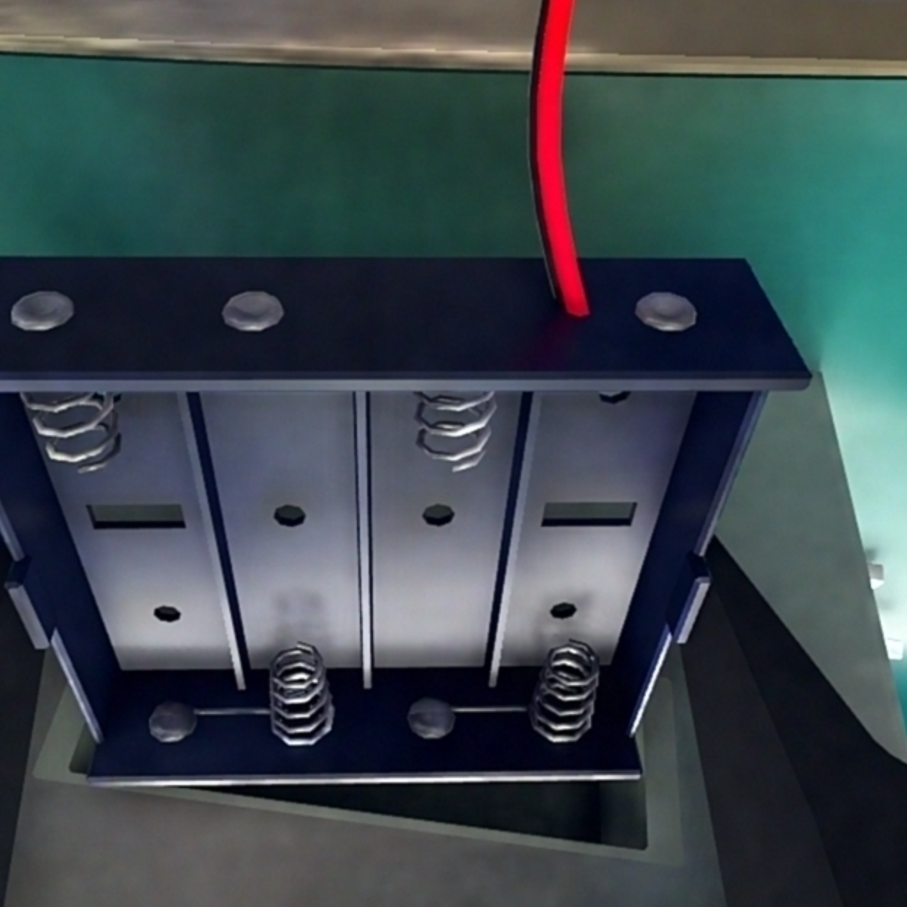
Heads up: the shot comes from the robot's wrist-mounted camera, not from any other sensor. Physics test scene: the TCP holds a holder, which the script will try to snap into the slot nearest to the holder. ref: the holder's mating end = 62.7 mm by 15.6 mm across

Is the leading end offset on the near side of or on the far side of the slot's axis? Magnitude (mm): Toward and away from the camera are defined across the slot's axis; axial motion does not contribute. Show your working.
Leading end at [367, 725], slot at [365, 725]
Gap along the axis ≈ 2.2 mm
Pushed straight in, it lands at [367, 732]
Its miss has a component of 6.7 px to the near side
Scale that way ≈ 7.83 px/mm
Offset = 6.7 / 7.83 = 0.9 mm
Final answer: 0.9 mm to the near side
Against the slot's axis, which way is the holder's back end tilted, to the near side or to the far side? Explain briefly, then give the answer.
If it were straight, the holder would be seen about 23° from end-on
It's seen about 30° from end-on
Its back end leans 30 - 23 = 7° to the far side, so its leading end points to the near side
Final answer: far side
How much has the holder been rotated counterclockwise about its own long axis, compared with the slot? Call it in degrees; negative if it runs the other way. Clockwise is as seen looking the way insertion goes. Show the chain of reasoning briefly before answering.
Across its leading end, its midline runs from [104, 728] to [626, 722]
Matched to the slot, that would run from [114, 695] to [631, 756]
So it's rolled about 8° counterclockwise
Final answer: +8
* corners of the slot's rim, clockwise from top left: [122, 617], [640, 683], [648, 851], [66, 771]
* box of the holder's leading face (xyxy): [89, 667, 640, 790]
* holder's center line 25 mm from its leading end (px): [364, 595]
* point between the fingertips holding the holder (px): [364, 506]
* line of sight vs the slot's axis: 23°
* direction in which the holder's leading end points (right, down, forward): [-0.02, 0.71, 0.71]
